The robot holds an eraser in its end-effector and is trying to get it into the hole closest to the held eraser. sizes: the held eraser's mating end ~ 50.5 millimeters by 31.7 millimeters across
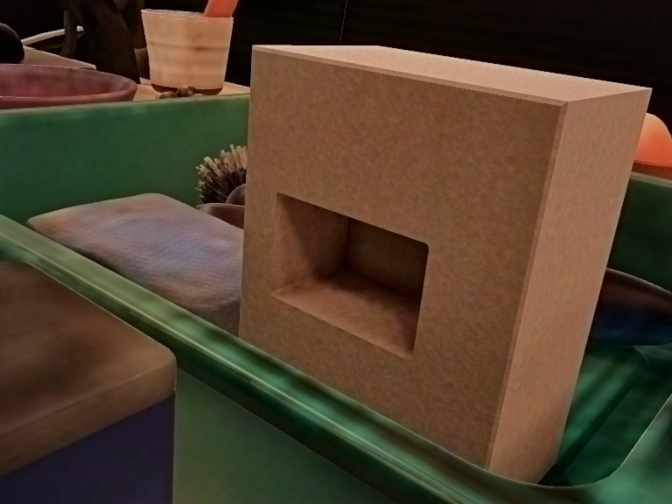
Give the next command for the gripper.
Shift the eraser 2 mm up in the image and 4 mm away from the camera. Then guide it straight in.
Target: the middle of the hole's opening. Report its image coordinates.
x=341, y=272
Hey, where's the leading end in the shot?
x=98, y=378
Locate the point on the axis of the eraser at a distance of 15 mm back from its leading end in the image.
x=16, y=410
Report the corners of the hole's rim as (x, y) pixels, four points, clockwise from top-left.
x=276, y=191, x=429, y=244, x=411, y=362, x=270, y=295
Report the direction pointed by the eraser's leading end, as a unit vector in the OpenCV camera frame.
[0.64, -0.22, 0.74]
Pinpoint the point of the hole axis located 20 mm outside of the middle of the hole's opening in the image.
x=289, y=292
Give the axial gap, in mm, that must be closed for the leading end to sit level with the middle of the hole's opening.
76 mm
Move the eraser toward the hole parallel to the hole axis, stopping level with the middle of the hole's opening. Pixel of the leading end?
x=354, y=274
